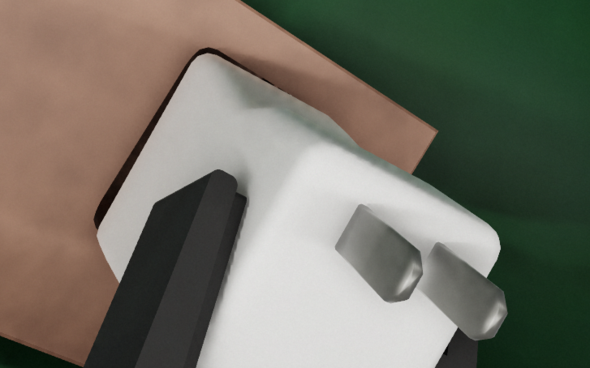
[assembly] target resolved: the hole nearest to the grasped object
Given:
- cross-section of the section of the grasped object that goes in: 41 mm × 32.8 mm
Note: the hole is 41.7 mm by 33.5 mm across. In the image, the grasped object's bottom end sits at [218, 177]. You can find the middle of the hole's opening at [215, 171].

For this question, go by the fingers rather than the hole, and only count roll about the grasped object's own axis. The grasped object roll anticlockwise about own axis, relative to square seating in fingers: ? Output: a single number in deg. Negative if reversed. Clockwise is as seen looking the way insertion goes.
2
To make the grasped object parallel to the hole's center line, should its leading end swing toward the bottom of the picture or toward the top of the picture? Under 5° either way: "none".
none
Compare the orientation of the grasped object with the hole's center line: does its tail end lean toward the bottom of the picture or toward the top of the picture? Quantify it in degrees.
Down, 1°
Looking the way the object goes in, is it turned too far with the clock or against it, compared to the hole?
Against it
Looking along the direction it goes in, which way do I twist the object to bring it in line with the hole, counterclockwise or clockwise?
Twist it 3° clockwise.
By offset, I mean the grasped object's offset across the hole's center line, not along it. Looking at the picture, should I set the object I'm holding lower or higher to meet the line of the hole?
lower
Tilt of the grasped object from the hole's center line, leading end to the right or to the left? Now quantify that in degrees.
Right, 1°
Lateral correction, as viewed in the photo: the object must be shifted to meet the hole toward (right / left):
Right
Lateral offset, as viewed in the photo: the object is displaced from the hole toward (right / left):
Left
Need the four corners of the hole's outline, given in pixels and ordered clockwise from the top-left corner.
[201, 39], [334, 122], [229, 292], [85, 225]
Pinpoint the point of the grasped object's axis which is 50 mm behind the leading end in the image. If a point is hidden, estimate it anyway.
[306, 289]
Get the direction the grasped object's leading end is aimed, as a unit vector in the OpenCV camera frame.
[-0.38, -0.24, 0.90]
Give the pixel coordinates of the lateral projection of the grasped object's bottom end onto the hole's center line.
[225, 182]
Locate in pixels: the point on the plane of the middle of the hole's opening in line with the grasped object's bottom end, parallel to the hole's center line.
[209, 166]
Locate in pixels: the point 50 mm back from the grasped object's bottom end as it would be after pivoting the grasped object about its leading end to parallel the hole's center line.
[311, 283]
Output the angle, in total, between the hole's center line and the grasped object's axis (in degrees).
1°
